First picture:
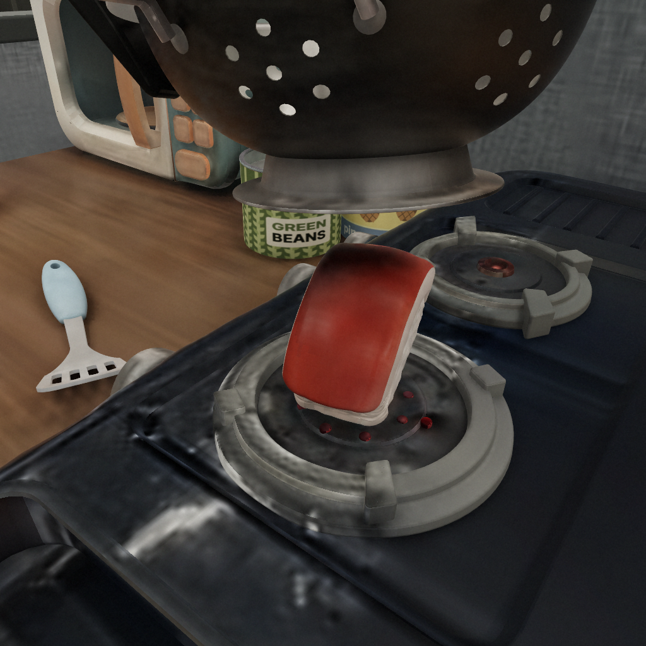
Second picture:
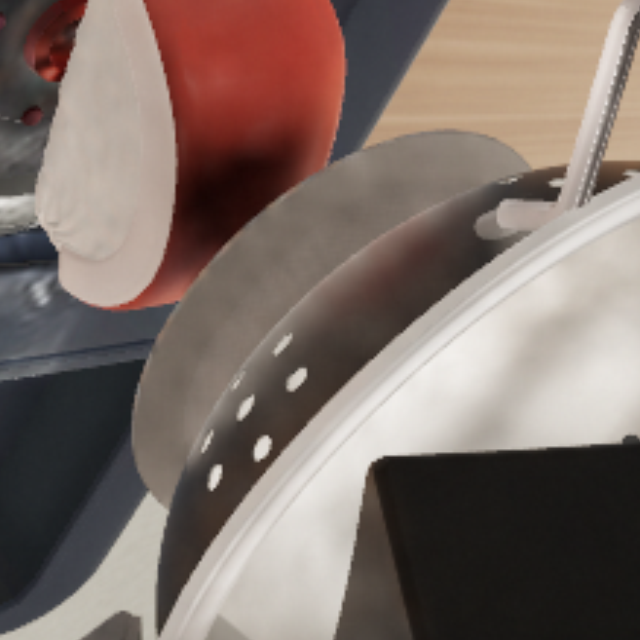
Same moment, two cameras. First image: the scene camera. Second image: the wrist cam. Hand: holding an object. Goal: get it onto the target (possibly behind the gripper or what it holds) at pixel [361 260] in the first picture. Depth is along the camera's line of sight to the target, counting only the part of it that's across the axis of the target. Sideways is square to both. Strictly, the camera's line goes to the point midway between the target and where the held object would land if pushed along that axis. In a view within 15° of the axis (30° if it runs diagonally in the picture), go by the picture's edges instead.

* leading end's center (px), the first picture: x=365, y=186
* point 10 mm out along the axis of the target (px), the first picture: x=363, y=224
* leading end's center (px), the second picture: x=350, y=340
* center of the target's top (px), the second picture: x=248, y=212
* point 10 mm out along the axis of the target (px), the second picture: x=297, y=263
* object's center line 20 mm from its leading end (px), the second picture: x=450, y=443
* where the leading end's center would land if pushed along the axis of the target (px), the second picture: x=246, y=232
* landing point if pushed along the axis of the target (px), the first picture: x=360, y=267
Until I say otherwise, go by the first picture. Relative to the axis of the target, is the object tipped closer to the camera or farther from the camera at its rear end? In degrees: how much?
farther, 10°
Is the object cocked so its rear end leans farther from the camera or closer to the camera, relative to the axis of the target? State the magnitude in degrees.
farther, 10°
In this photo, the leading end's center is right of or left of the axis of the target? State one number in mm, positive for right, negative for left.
-0.1
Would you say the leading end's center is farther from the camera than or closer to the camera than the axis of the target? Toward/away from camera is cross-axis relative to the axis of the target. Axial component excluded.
closer
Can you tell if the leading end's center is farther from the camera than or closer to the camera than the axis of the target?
closer
